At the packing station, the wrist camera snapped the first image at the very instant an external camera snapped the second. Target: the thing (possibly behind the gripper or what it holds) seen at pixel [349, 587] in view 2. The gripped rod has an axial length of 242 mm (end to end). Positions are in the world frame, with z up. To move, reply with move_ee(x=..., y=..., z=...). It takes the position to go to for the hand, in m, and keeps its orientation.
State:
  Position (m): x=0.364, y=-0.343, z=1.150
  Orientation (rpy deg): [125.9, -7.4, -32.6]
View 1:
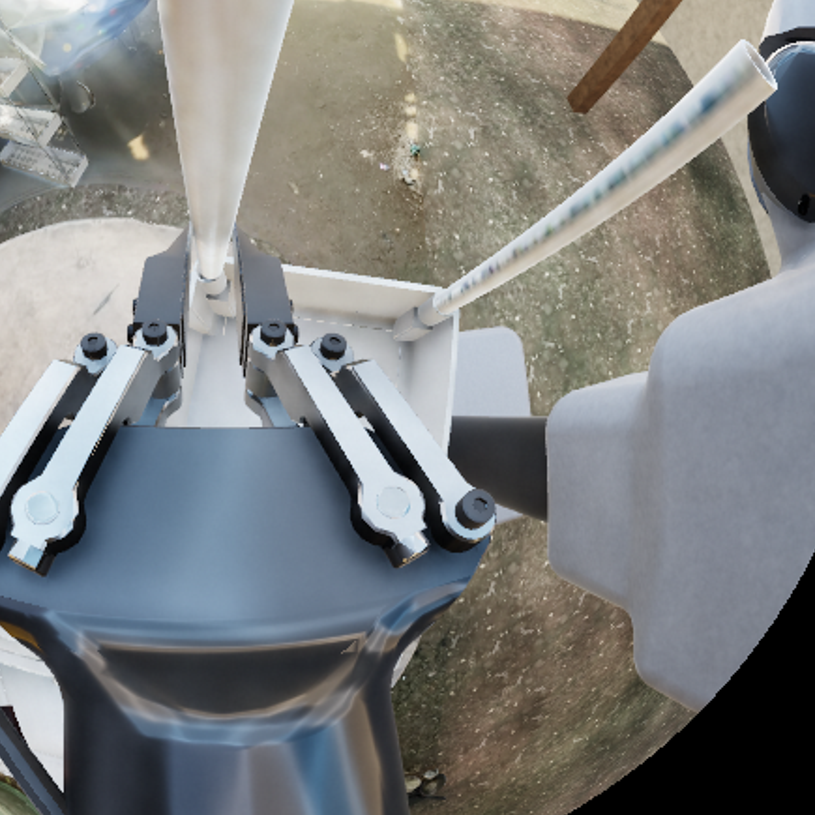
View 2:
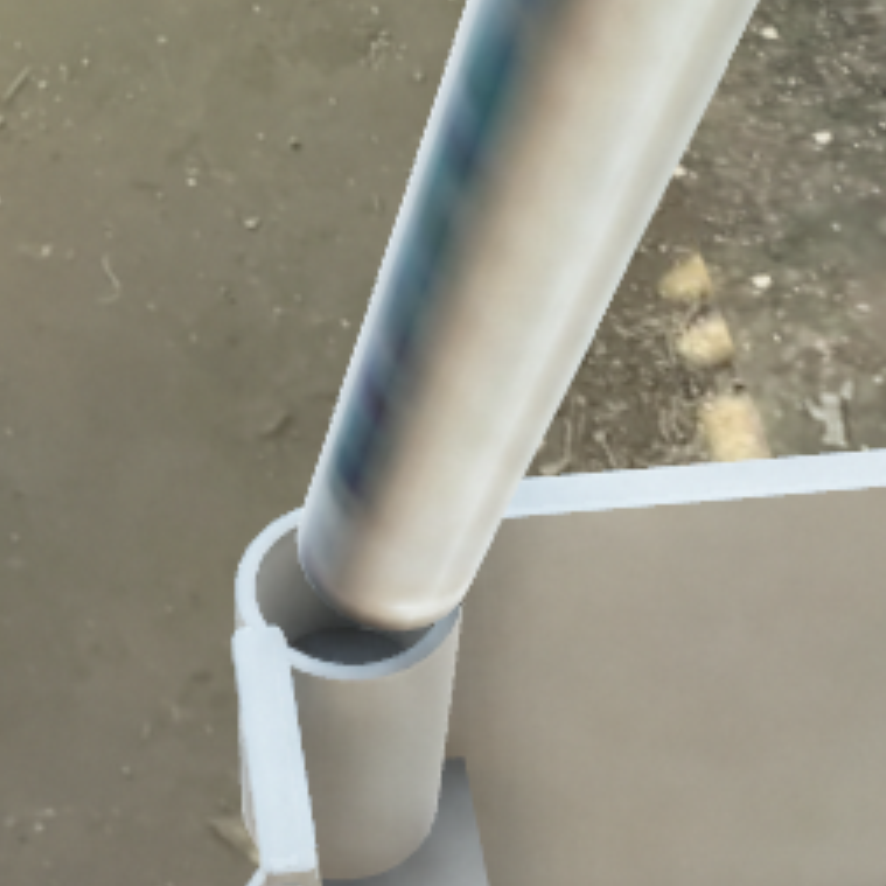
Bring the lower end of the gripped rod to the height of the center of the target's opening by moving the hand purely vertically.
move_ee(x=0.364, y=-0.343, z=1.146)
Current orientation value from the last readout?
[125.9, -7.4, -32.6]
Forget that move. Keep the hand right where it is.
move_ee(x=0.364, y=-0.343, z=1.150)
